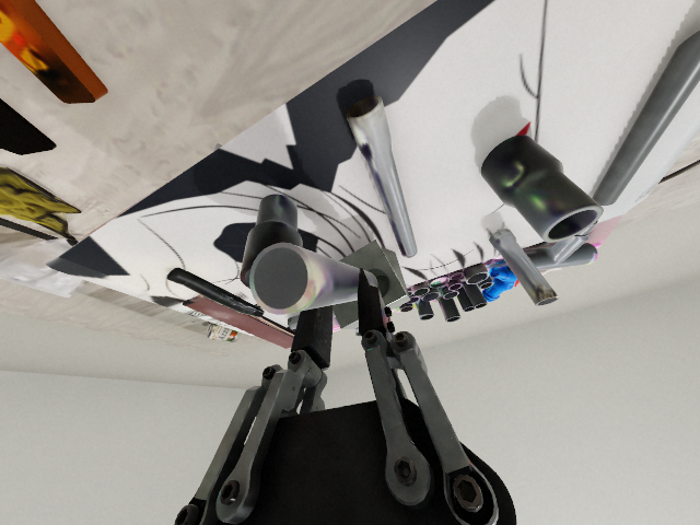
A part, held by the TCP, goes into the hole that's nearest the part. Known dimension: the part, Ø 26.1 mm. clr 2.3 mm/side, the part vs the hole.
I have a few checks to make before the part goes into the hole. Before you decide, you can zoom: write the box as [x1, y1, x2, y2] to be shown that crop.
[320, 230, 430, 340]
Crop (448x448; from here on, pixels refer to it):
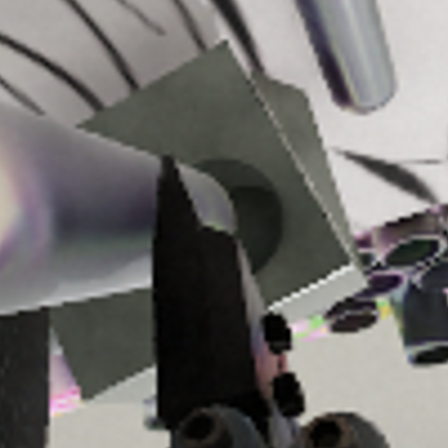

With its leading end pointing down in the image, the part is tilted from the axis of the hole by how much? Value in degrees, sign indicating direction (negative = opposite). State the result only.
-9

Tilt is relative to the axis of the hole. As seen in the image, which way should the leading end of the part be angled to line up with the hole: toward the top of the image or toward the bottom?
bottom

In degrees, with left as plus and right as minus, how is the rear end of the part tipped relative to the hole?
-2°

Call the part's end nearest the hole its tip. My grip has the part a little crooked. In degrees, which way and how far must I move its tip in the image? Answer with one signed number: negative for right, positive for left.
-2°

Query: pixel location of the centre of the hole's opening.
[218, 220]

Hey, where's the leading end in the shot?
[180, 223]

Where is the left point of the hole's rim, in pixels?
[155, 224]

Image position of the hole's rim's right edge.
[284, 216]

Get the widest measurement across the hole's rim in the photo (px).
129

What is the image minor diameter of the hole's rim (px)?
125

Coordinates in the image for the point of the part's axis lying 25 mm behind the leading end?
[154, 221]

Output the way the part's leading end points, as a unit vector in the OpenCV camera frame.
[0.27, 0.11, 0.96]

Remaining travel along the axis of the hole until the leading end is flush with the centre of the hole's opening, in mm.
Can't tell exactly at this size: about 0 to 22 mm. A closer look would settle it.

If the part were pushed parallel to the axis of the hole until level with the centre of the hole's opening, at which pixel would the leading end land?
[185, 226]

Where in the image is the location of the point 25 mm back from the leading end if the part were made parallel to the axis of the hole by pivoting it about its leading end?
[149, 203]
